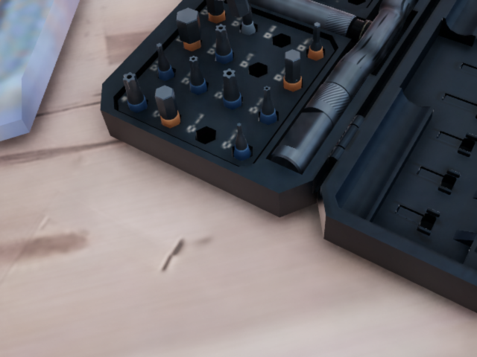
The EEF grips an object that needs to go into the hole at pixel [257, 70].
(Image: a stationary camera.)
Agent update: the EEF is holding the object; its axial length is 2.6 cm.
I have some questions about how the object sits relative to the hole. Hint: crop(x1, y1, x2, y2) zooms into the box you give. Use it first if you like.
crop(180, 0, 310, 130)
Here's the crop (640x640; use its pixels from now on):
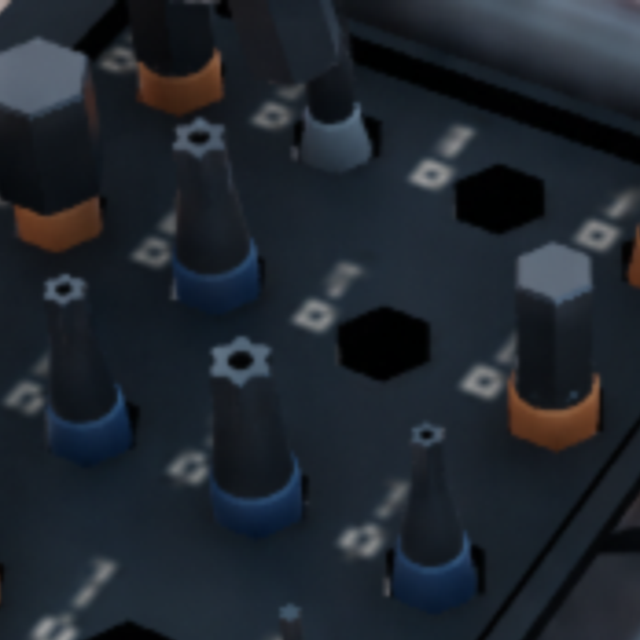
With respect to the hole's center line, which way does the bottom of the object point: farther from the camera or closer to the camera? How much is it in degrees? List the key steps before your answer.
If it were straight, the object would be seen about 50° from end-on
It's seen about 55° from end-on
Its top leans 55 - 50 = 5° farther from the camera, so its bottom points closer to the camera
Answer: Closer, 5 degrees
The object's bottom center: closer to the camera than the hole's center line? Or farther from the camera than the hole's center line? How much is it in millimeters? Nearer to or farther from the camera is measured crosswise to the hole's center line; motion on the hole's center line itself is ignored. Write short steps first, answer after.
Bottom at (299, 61), hole at (383, 344)
Gap along the axis ≈ 22.0 mm
Pushed straight in, it lands at (318, 281)
Its miss has a component of 67.3 px farther from the camera
Scale that way ≈ 9.24 px/mm
Offset = 67.3 / 9.24 = 7.3 mm
Answer: Farther, 7.3 mm
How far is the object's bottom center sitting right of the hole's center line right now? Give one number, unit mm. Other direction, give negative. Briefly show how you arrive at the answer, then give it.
Bottom at (299, 61), hole at (383, 344)
Gap along the axis ≈ 22.0 mm
Pushed straight in, it lands at (318, 281)
Its miss has a component of 60.0 px left
Scale that way ≈ 12.97 px/mm
Offset = 60.0 / 12.97 = 4.6 mm
Answer: -4.6
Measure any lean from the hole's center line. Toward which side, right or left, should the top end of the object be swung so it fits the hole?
right
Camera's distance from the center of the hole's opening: 23.7 cm
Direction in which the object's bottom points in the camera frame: [0.26, 0.61, 0.75]
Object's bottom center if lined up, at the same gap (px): (368, 124)
